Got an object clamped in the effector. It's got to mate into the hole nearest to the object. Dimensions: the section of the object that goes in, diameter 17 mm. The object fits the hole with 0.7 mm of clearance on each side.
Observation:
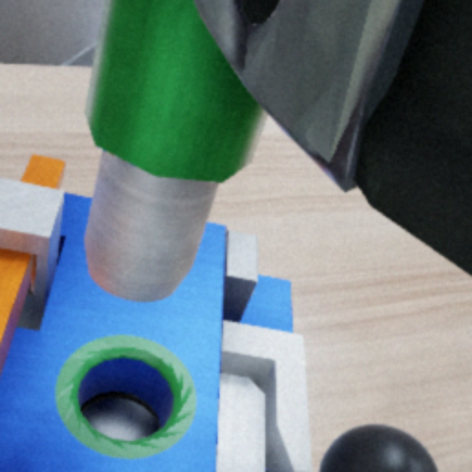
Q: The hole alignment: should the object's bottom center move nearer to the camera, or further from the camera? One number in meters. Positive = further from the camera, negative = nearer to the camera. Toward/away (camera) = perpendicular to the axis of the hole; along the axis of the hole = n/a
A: -0.0009
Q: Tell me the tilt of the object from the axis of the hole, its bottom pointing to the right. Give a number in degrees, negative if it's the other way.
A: -1.0
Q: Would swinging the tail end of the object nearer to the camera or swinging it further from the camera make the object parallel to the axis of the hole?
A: nearer
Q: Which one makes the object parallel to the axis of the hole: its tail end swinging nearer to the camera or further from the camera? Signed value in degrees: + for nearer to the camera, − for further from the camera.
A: 12.0
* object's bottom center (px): (133, 273)
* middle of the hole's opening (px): (127, 392)
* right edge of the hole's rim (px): (178, 404)
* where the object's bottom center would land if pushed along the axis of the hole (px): (108, 383)
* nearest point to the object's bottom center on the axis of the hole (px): (157, 284)
